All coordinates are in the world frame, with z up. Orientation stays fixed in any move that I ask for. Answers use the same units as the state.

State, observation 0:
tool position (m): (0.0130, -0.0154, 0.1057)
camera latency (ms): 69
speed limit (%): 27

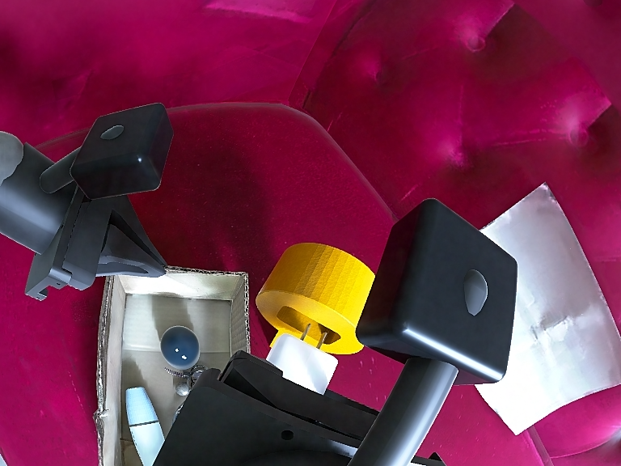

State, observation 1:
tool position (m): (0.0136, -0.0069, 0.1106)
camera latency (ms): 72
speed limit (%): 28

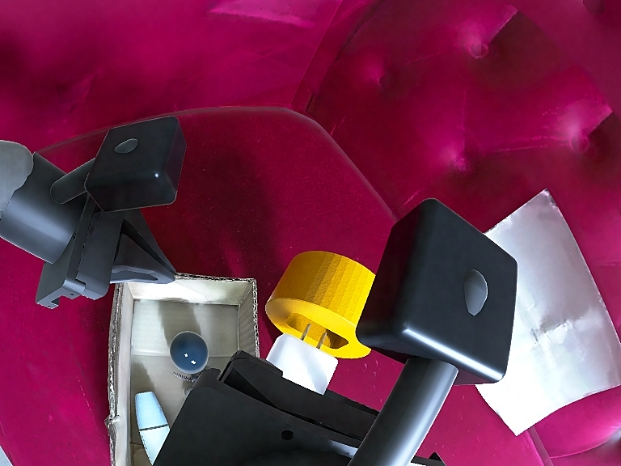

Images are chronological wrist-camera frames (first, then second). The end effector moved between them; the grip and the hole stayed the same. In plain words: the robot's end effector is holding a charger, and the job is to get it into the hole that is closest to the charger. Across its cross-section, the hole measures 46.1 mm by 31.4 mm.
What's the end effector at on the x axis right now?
0.0136
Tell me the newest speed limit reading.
28%
